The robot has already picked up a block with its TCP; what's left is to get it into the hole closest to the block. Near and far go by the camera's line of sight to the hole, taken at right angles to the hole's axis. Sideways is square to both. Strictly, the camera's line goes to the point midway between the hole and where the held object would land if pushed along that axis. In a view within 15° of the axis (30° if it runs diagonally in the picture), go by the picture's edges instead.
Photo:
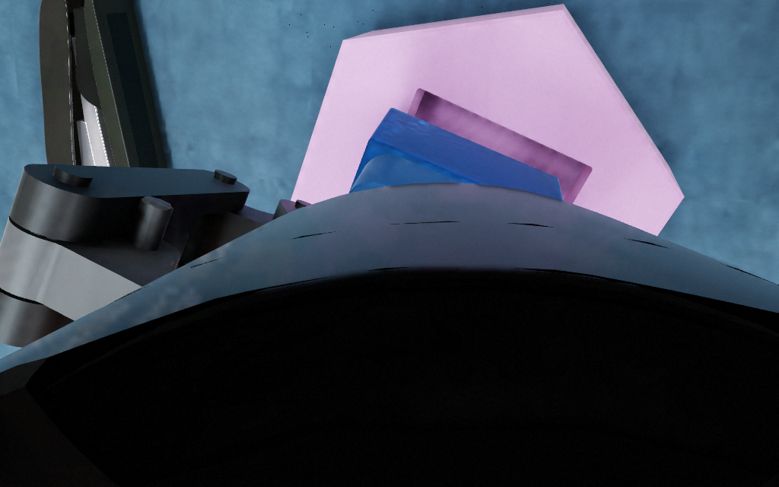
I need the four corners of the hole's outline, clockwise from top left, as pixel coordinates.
[418, 87], [593, 167], [507, 314], [355, 241]
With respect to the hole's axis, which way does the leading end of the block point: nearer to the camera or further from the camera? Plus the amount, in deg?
0 degrees
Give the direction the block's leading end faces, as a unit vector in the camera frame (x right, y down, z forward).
[0.17, -0.45, 0.88]
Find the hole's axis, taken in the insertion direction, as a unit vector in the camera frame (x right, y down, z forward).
[0.26, -0.40, 0.88]
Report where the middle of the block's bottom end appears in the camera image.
[439, 218]
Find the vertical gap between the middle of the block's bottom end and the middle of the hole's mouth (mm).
12 mm
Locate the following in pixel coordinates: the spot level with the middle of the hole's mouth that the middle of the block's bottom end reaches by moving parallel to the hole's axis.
[445, 207]
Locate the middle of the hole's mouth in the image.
[465, 207]
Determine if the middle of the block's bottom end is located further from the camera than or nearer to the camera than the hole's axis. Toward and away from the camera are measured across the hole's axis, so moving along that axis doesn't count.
further
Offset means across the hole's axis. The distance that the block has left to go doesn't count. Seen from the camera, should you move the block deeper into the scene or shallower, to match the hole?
Shallower
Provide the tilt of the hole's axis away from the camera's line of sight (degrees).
22 degrees
